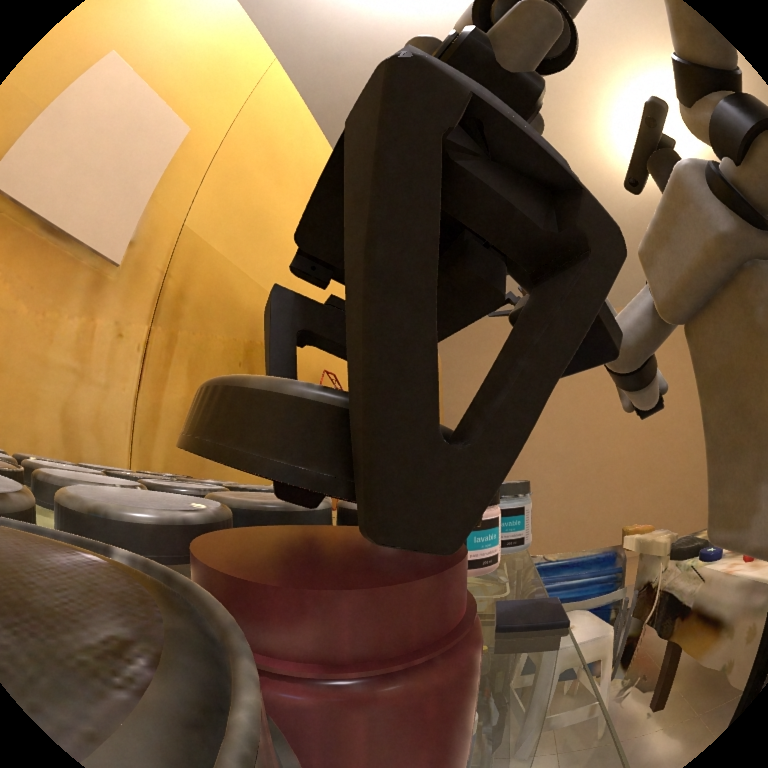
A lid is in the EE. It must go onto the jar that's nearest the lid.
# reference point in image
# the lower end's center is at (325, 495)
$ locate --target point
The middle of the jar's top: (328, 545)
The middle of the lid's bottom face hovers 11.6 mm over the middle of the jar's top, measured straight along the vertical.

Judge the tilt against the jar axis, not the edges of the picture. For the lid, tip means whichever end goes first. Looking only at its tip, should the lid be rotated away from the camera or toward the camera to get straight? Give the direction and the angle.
Away from the camera, 4°
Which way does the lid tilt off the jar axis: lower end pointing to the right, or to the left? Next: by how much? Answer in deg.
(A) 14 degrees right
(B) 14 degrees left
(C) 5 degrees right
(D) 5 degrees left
B
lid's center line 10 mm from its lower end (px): (336, 454)
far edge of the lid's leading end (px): (324, 495)
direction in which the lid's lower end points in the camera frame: [-0.22, 0.91, -0.36]
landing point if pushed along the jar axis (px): (325, 544)
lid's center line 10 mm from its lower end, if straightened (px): (326, 452)
